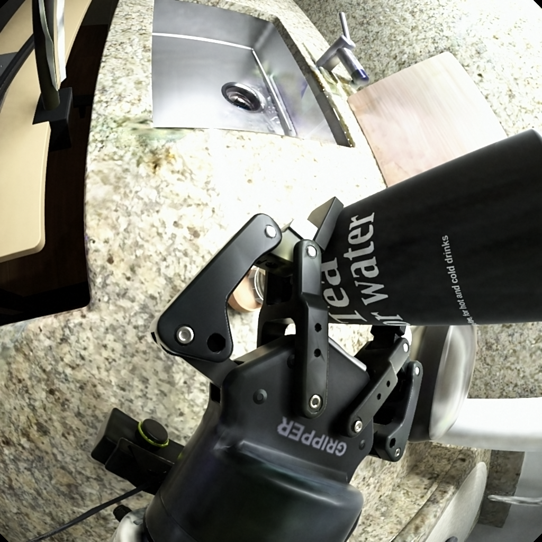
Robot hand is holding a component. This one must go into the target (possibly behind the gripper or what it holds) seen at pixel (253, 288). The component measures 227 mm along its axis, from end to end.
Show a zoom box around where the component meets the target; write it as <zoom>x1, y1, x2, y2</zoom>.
<zoom>230, 160, 440, 370</zoom>
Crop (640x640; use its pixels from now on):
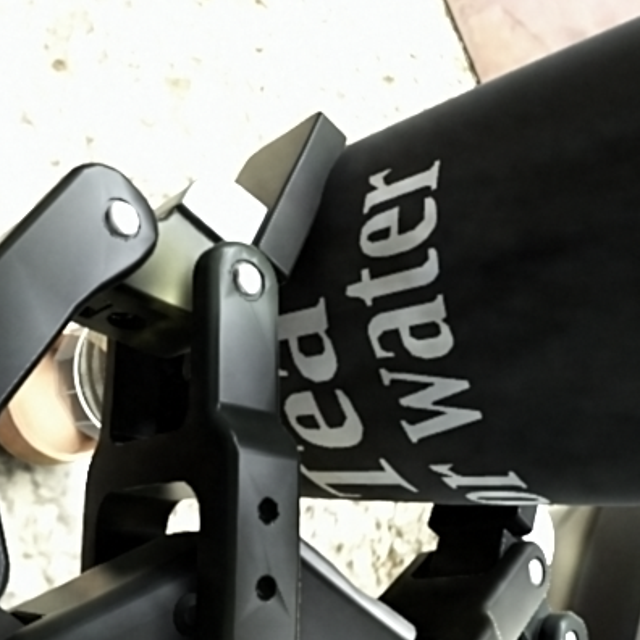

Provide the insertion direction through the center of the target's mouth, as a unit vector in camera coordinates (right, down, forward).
[-0.49, 0.22, 0.85]

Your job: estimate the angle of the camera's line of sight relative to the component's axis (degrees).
28°

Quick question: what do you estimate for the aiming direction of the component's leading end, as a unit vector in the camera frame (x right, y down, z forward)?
[-0.47, 0.13, 0.87]

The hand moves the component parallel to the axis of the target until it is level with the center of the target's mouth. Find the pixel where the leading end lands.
(71, 392)

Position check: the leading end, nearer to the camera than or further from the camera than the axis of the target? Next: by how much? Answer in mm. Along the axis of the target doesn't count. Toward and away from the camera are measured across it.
further, 0.7 mm

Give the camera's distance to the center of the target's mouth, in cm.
27.0 cm

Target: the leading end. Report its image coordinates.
(112, 377)

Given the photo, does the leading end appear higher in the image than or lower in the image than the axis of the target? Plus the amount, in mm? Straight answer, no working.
higher, 0.2 mm

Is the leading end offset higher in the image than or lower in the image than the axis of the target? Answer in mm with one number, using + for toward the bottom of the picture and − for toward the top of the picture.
-0.2

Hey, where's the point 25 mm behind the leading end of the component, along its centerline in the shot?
(153, 369)

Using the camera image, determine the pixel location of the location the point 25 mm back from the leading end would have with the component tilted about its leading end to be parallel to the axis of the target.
(155, 361)

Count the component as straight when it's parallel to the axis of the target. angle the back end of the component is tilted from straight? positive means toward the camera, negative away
+3°

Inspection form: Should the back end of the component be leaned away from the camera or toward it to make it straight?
The back end should be leaned 3° away from the camera.

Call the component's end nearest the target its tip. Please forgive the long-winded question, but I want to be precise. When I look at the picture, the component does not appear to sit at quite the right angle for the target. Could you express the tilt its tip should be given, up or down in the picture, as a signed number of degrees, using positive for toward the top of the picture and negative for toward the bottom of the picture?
-4°

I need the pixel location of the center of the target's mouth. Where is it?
(70, 393)
